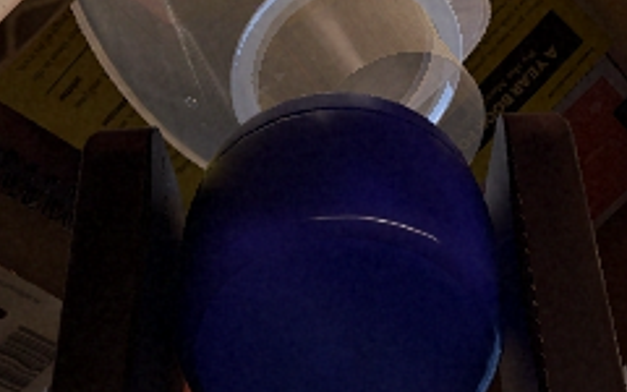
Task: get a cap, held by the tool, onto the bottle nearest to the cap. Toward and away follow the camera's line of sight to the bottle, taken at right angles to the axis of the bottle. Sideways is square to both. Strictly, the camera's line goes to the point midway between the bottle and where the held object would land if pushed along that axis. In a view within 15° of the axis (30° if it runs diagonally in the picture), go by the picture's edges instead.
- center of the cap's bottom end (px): (338, 212)
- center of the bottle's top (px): (399, 138)
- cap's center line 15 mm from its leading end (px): (340, 304)
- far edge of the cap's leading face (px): (399, 310)
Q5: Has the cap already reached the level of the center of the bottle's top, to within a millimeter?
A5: no
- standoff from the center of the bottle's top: 12.0 mm
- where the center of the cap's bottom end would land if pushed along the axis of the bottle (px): (306, 156)
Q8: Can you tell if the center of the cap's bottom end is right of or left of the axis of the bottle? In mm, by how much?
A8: 10.4 mm left
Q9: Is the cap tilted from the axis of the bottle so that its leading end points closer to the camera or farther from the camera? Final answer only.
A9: farther
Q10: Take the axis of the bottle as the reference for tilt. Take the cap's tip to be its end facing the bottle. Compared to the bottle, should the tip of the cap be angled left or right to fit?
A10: Left.
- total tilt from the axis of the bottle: 17.2°
